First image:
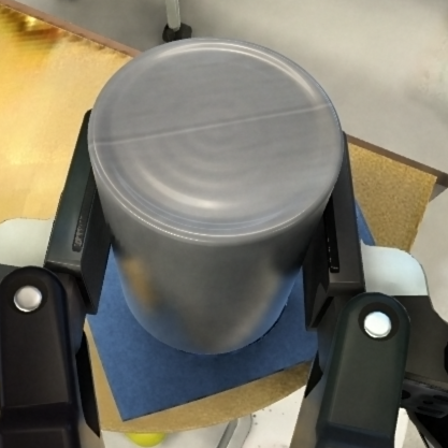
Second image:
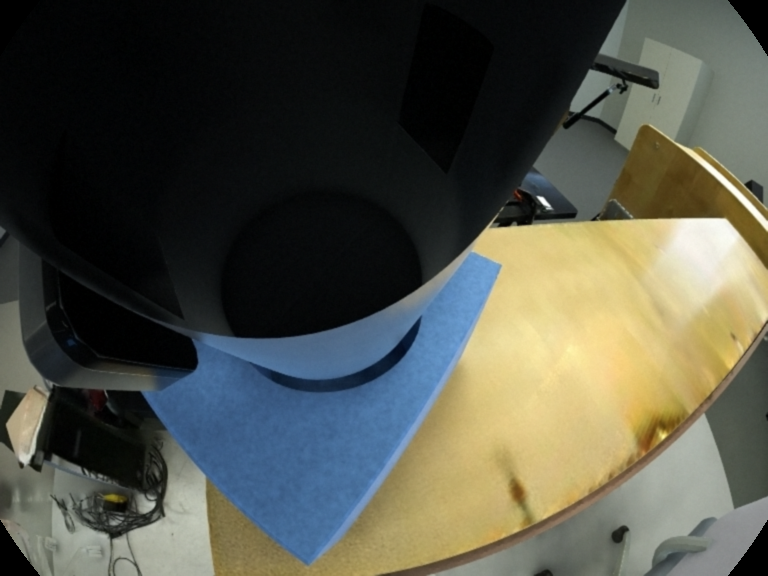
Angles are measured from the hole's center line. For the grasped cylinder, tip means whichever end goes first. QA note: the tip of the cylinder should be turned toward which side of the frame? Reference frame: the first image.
Right
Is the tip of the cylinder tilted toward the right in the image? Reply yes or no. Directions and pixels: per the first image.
no
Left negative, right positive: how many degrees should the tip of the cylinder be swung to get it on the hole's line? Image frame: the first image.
9°
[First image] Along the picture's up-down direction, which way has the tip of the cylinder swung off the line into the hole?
Downward
